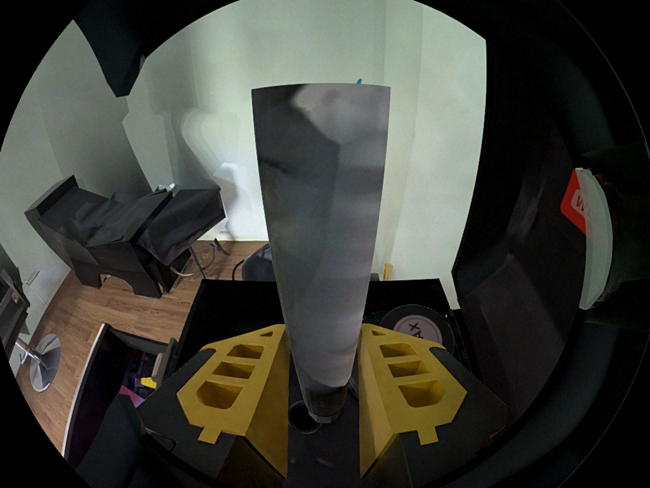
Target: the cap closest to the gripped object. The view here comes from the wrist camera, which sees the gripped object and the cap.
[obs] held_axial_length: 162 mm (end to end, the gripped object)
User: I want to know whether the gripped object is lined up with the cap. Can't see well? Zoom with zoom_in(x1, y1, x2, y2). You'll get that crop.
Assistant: zoom_in(280, 340, 400, 460)
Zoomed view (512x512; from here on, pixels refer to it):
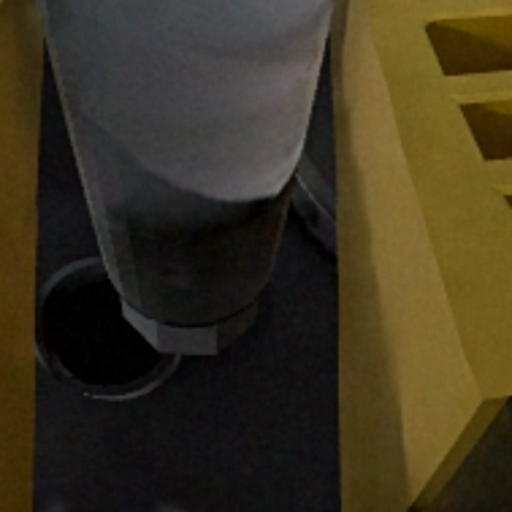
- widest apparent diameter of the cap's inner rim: 133 px
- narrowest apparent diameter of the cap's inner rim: 118 px
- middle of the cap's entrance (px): [104, 325]

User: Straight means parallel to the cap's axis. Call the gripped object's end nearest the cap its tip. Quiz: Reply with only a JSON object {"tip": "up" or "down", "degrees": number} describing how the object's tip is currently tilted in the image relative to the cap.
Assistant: {"tip": "down", "degrees": 14}

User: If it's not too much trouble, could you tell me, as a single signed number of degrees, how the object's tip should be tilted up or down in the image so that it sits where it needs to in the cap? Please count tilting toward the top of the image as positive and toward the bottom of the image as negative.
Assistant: +14°

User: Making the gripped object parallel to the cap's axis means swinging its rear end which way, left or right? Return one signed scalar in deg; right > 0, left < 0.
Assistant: 0
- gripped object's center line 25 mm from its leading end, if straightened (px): [188, 272]
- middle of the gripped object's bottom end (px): [191, 297]
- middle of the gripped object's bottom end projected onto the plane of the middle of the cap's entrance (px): [192, 311]
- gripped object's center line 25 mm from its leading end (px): [189, 231]

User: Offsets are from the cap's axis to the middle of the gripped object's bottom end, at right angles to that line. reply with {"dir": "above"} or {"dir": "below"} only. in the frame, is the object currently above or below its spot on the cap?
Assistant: {"dir": "above"}

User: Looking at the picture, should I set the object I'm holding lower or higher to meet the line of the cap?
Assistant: lower
